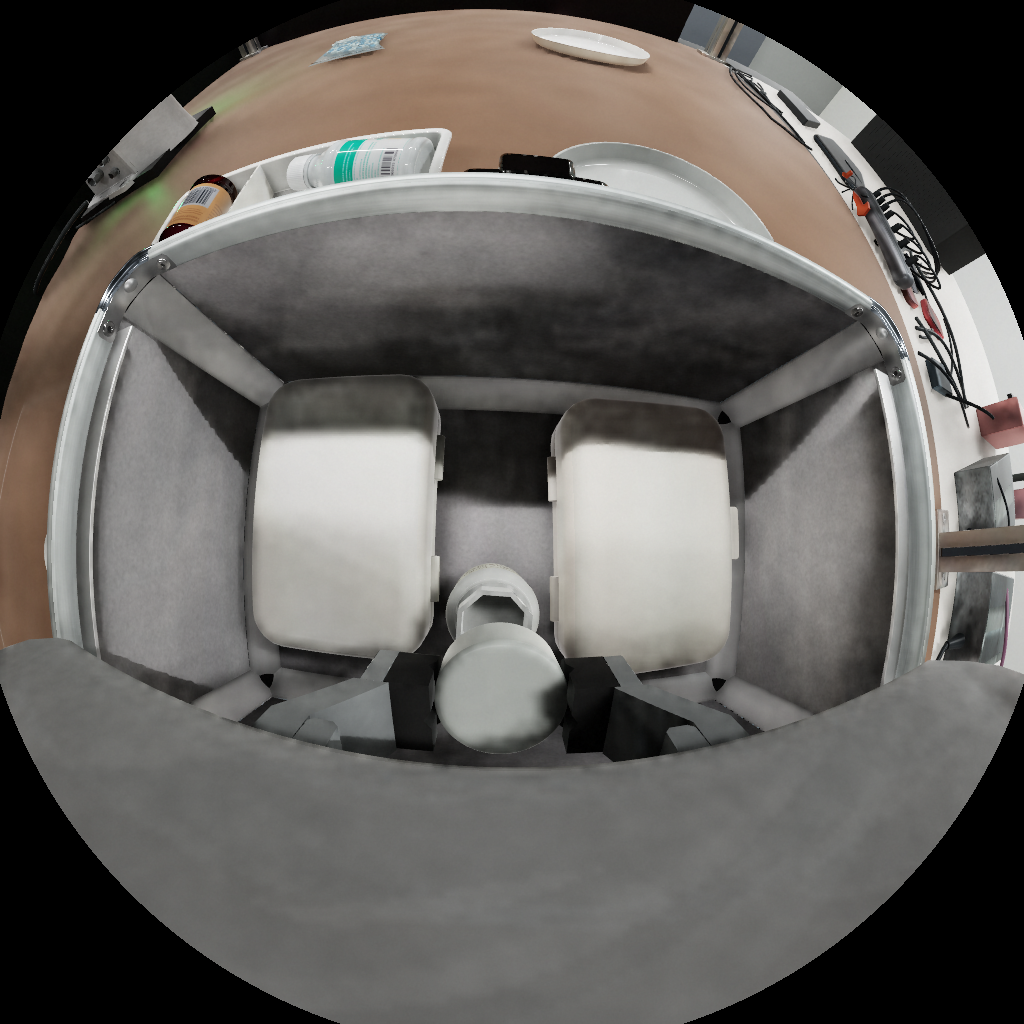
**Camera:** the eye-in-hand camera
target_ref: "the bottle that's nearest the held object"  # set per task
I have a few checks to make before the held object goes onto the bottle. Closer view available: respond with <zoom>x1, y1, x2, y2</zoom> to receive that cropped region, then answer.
<zoom>390, 560, 610, 780</zoom>
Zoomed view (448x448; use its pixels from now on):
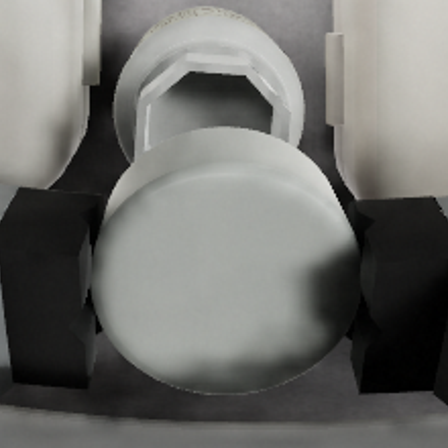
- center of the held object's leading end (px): (223, 237)
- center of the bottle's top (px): (212, 138)
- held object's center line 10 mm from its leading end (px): (226, 274)
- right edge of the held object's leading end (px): (341, 222)
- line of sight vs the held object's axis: 25°
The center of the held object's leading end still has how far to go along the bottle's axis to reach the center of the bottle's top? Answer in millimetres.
Can't tell exactly from nearly end-on: probably 17 to 29 mm. A side view would settle it.
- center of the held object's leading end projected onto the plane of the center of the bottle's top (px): (217, 189)
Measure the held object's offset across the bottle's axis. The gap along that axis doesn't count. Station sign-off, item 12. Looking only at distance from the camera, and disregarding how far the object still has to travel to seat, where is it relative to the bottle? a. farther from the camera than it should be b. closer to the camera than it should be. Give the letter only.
a
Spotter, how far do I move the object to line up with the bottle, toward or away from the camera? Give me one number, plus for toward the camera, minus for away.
+8.1 mm
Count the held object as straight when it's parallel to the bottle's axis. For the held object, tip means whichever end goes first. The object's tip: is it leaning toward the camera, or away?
toward
